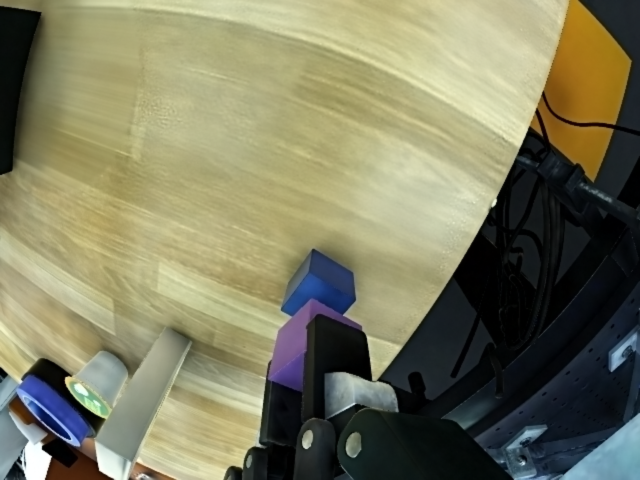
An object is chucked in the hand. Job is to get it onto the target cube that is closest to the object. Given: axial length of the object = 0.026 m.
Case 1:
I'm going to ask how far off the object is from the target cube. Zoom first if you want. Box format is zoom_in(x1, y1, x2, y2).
zoom_in(240, 240, 390, 390)
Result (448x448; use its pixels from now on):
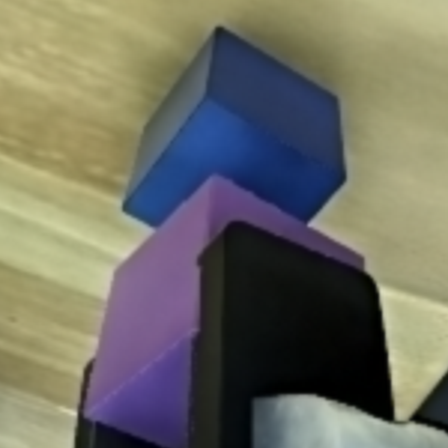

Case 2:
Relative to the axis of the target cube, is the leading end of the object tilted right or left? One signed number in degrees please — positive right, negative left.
0

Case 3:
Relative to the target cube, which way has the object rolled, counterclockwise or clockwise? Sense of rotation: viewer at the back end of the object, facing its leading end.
clockwise

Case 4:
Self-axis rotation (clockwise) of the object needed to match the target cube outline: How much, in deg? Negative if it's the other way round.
-3

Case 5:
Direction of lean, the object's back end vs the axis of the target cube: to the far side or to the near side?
far side

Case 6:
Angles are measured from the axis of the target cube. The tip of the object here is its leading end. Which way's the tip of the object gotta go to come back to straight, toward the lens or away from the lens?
Away

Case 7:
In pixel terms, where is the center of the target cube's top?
[231, 197]

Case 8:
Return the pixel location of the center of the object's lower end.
[237, 264]

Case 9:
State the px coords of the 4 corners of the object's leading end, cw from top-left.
[112, 269], [214, 169], [366, 255], [255, 340]

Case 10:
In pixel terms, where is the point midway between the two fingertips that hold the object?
[221, 323]

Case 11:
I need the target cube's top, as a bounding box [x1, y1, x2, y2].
[118, 95, 350, 284]

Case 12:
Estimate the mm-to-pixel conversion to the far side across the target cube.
5.2

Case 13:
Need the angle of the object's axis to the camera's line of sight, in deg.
49 degrees

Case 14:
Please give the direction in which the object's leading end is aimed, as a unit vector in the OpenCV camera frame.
[0.06, -0.52, 0.85]

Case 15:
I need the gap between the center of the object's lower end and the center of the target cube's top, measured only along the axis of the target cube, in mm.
15.0 mm

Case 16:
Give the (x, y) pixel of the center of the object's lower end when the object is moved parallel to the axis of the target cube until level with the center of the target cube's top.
[242, 201]
